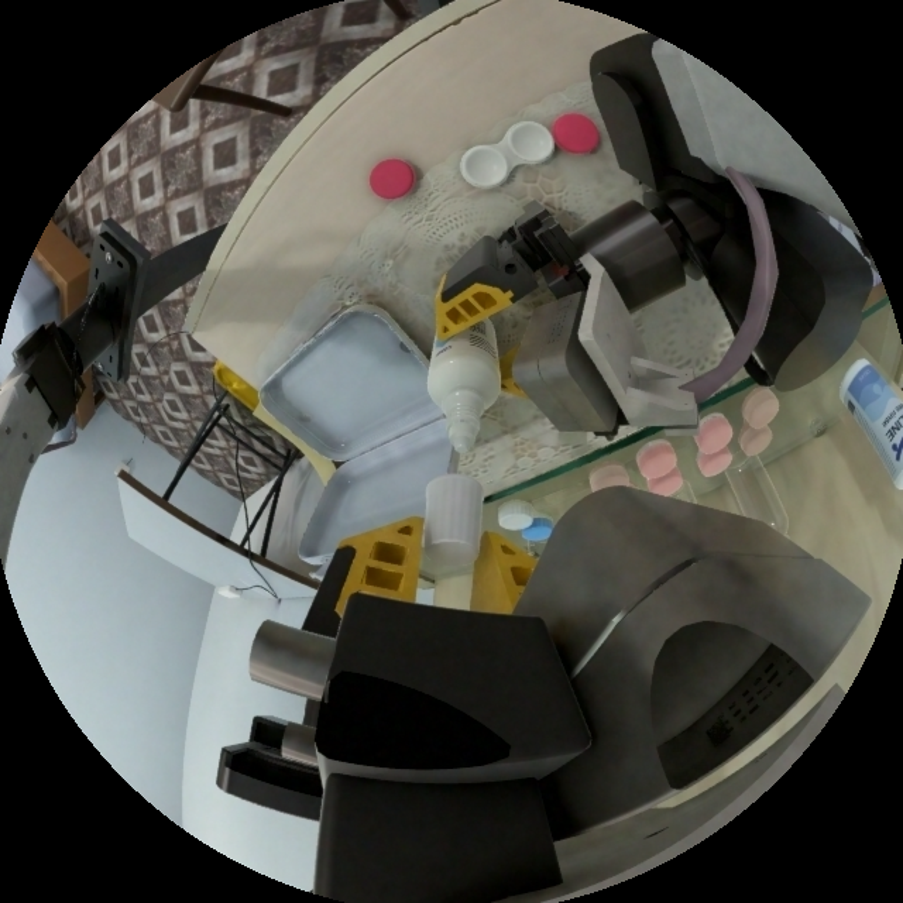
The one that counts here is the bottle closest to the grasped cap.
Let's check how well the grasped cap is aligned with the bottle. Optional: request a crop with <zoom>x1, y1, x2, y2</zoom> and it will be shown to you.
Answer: <zoom>330, 370, 530, 570</zoom>
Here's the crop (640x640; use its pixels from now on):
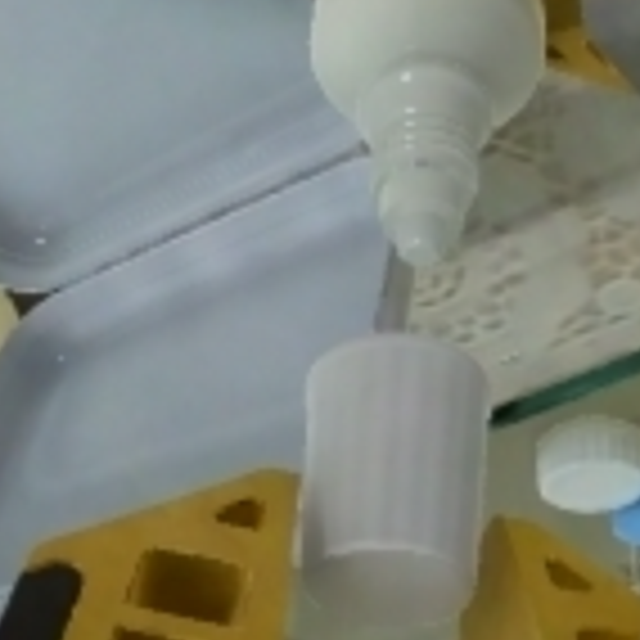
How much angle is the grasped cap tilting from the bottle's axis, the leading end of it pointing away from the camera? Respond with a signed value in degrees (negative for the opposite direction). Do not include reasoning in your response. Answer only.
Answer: +6
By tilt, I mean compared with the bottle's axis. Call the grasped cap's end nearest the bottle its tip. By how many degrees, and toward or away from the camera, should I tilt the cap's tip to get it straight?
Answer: 6 degrees, toward the camera.
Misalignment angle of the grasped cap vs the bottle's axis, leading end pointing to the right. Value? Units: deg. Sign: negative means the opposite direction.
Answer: 0
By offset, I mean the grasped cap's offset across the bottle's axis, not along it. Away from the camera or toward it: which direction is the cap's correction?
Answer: Away from the camera.
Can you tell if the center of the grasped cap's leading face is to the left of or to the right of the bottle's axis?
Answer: Left
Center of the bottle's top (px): (421, 256)
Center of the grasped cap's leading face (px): (399, 393)
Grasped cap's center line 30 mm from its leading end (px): (387, 592)
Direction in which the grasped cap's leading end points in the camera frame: [0.05, -0.68, 0.73]
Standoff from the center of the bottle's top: 28 mm
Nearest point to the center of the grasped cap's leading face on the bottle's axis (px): (413, 409)
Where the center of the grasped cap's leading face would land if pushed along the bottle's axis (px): (408, 239)
